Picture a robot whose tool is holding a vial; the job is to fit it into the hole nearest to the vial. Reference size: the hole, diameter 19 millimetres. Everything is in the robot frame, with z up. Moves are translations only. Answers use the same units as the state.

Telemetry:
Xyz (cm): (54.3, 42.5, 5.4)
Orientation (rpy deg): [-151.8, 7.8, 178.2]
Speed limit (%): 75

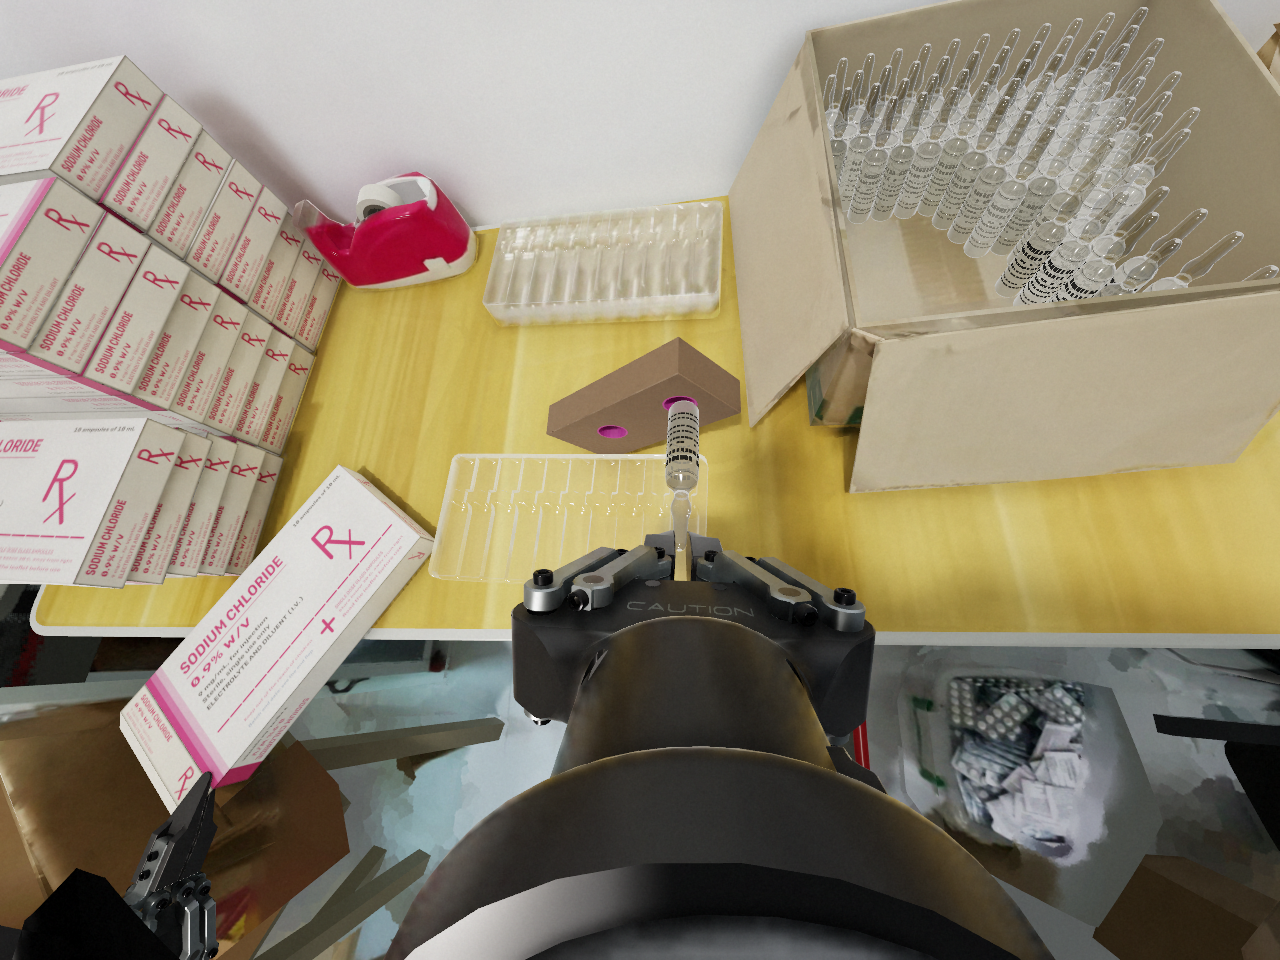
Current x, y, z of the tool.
(54.3, 42.5, 5.4)
